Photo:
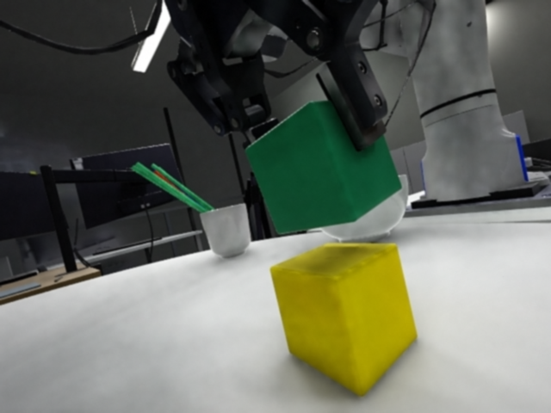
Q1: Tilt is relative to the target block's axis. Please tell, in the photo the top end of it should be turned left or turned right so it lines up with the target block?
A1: right

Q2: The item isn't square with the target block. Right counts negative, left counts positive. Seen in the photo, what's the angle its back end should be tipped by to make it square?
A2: -7°

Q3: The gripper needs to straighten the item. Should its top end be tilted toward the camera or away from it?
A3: away

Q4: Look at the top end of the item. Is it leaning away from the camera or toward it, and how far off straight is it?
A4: Toward the camera, 4 degrees

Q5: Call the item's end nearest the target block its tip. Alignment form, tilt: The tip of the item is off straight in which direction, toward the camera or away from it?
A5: The tip is off straight by 4° away from the camera.

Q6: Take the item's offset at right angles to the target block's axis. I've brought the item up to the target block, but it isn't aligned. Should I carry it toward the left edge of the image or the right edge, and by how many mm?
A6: The left edge, 9.5 mm

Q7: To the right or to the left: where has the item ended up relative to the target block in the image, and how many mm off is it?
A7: To the right, 9.5 mm
